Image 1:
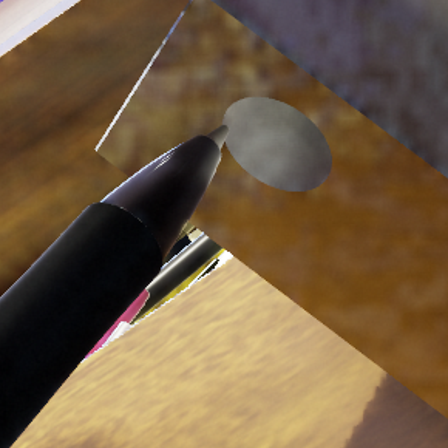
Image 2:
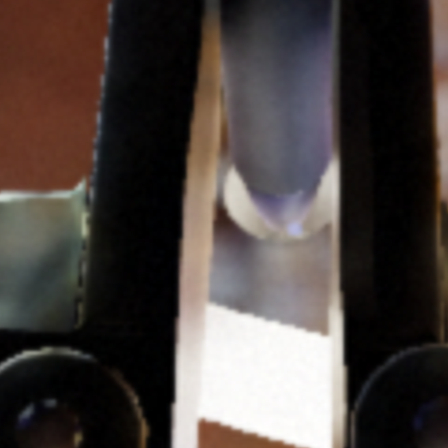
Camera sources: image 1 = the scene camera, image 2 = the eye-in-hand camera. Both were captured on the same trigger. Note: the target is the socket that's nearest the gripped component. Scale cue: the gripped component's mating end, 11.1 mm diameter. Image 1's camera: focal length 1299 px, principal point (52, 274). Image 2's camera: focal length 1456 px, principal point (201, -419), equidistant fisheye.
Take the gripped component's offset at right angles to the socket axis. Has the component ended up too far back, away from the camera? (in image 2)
No
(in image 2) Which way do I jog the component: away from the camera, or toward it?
away
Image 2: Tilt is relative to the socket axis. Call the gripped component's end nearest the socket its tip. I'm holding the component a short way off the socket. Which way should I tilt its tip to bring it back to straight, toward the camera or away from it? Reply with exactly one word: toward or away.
toward
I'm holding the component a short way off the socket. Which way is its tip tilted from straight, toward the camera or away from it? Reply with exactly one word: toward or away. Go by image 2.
away
